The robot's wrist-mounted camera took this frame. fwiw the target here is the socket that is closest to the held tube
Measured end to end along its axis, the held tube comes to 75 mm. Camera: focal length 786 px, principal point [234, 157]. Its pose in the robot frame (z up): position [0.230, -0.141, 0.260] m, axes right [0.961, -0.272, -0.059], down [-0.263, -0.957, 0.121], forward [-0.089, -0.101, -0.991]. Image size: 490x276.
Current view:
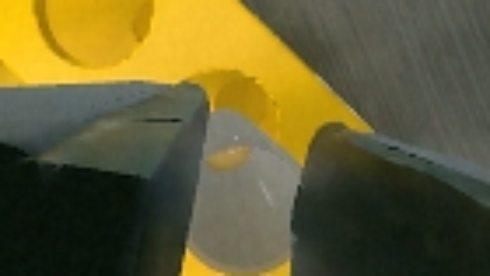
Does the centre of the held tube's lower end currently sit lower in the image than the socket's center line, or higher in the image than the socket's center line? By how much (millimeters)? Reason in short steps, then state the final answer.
Leading end at [223, 139], socket at [220, 128]
Gap along the axis ≈ 3.1 mm
Pushed straight in, it lands at [225, 138]
Its miss has a component of 9.3 px down in the image
Scale that way ≈ 5.42 px/mm
Offset = 9.3 / 5.42 = 1.7 mm
So: Lower, 1.7 mm
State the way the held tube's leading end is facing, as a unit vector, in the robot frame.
[-0.10, 0.00, -1.00]
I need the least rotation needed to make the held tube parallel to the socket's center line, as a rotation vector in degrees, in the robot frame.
[0, -6, 0]
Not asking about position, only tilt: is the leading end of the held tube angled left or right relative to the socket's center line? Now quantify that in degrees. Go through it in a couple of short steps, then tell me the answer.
Leading end at [223, 139]
50 mm back along its center line: [233, 172]
If it were straight, that would be at [193, 182]
The difference has a component of 40.6 px right
At about 8.55 px/mm, that's 40.6 / 8.55 = 4.7 mm
Its rear end leans asin(4.7 / 50) = 5° that way, so its leading end points left
So: Left, 5°
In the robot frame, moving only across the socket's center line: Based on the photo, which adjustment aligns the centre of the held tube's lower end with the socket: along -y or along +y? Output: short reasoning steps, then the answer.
Move right ≈ -0.9 mm, along [0.96, -0.27, 0.00]
Move down in the image ≈ -1.7 mm, along [-0.27, -0.96, 0.00]
y: -0.9 × -0.27 + -1.7 × -0.96 = 1.9 mm
So: +y
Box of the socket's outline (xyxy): [161, 69, 279, 186]
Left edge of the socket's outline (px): [161, 128]
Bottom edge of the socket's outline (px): [220, 187]
